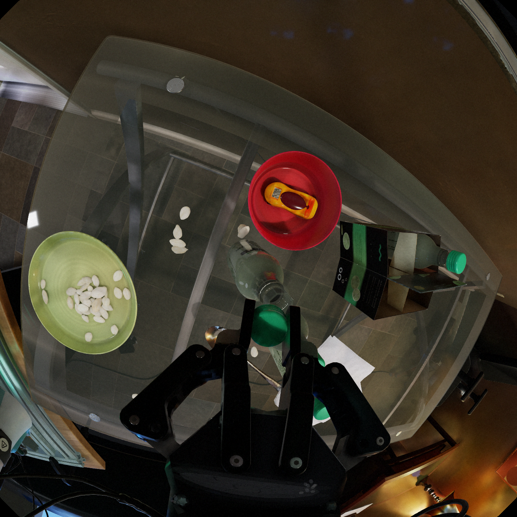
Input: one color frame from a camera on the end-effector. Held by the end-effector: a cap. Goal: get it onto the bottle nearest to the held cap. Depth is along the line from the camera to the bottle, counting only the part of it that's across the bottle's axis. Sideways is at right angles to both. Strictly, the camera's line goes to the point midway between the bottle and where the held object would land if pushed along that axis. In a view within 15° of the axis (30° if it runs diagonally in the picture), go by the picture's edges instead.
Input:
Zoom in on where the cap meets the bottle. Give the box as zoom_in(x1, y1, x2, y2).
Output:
zoom_in(210, 270, 310, 370)
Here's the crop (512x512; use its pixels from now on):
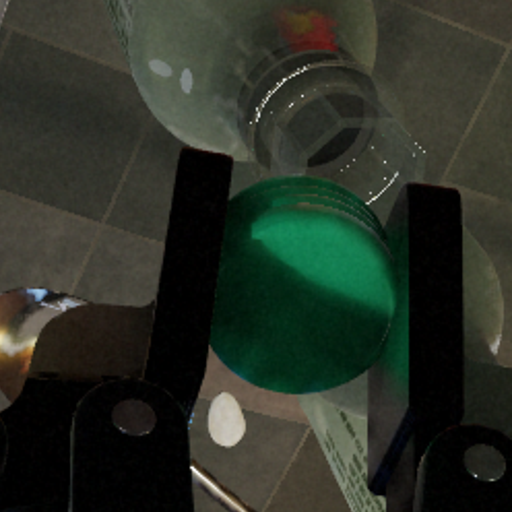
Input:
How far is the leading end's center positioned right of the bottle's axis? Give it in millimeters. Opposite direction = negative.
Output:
-13.8
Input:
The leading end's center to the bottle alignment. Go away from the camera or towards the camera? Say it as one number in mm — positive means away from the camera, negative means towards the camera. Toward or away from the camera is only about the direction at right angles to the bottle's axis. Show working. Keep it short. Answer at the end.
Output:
Leading end at (294, 260), bottle at (360, 181)
Gap along the axis ≈ 6.4 mm
Pushed straight on, it lands at (283, 239)
Its miss has a component of 7.5 px away from the camera
Scale that way ≈ 6.03 px/mm
Offset = 7.5 / 6.03 = 1.2 mm
Answer: -1.2
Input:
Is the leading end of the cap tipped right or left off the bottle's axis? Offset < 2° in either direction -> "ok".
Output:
Right
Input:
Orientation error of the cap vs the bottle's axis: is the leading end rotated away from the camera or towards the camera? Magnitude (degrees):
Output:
Away, 11°
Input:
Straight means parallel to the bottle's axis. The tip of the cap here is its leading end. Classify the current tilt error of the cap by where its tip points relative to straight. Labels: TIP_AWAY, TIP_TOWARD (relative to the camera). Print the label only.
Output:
TIP_AWAY
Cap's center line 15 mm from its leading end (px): (301, 304)
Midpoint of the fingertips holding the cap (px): (303, 218)
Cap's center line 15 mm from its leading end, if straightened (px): (324, 313)
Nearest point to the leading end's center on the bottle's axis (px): (374, 199)
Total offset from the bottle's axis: 13.8 mm
